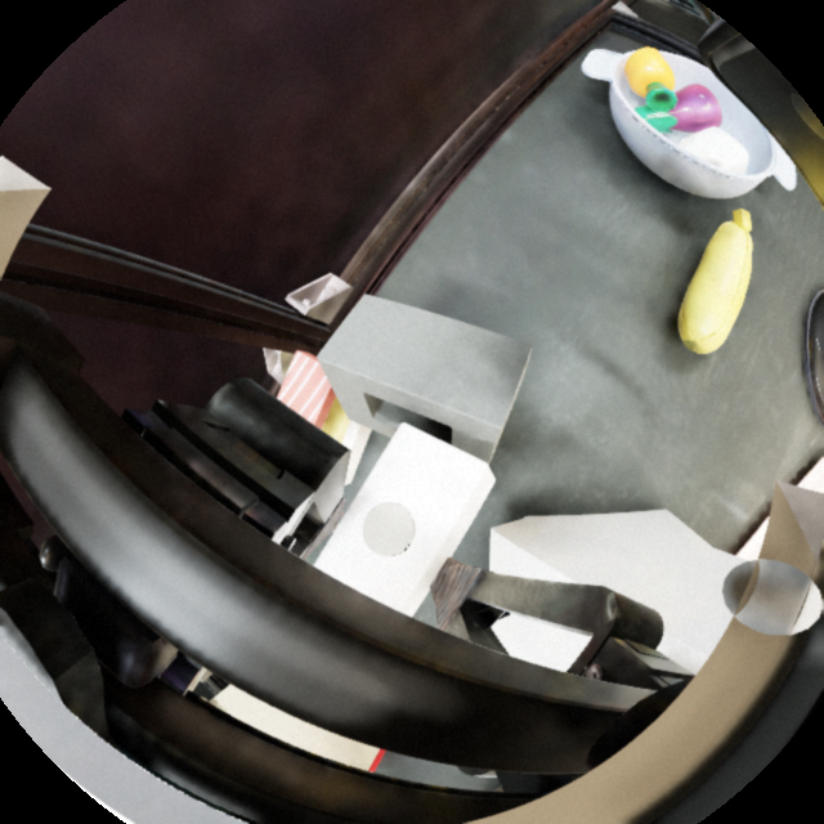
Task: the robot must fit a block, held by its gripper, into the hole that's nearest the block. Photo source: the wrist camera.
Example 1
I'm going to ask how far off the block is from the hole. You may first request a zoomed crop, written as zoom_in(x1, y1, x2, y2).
zoom_in(280, 330, 620, 670)
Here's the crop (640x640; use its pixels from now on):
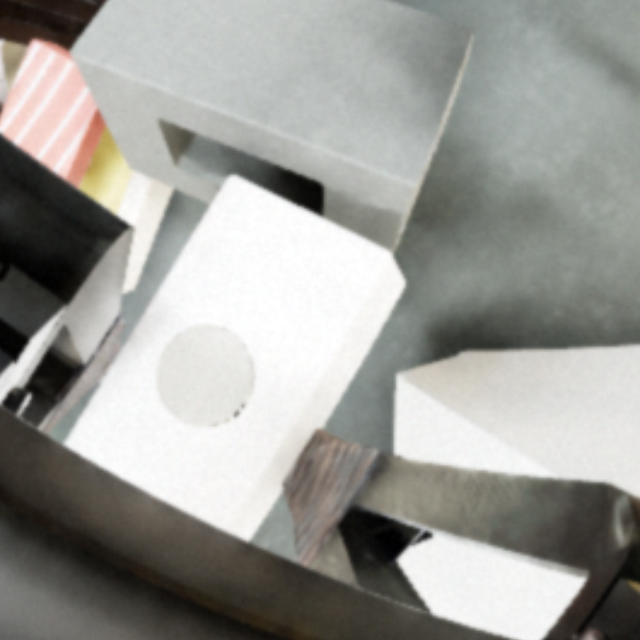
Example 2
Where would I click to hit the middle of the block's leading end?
(321, 227)
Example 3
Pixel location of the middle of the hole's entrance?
(241, 175)
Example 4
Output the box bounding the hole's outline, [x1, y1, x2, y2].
[155, 116, 324, 229]
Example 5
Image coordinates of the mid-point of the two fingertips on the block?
(206, 401)
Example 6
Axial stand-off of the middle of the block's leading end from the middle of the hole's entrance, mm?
5.7 mm
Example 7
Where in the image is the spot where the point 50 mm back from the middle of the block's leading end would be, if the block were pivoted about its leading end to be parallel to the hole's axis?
(205, 460)
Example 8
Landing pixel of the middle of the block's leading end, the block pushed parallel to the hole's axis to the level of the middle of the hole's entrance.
(332, 202)
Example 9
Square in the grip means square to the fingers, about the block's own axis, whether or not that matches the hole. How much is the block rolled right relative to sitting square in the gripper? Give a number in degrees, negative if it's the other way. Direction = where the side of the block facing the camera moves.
-34
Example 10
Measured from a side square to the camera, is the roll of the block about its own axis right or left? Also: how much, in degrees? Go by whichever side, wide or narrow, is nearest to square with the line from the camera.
Left, 22 deg
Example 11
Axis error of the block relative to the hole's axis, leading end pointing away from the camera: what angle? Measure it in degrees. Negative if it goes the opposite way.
-11
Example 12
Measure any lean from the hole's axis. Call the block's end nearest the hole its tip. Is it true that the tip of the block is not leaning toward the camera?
No
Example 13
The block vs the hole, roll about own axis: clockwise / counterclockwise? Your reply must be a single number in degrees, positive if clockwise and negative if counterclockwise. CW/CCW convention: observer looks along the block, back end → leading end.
-13
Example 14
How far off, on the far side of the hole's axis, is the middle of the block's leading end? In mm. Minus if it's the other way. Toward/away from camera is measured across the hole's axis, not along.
-9.0
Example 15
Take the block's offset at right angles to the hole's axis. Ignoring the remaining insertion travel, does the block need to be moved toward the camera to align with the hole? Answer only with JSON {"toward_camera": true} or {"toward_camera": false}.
{"toward_camera": false}
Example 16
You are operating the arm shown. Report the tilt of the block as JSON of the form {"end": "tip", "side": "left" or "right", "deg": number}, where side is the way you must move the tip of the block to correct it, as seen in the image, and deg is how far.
{"end": "tip", "side": "left", "deg": 4}
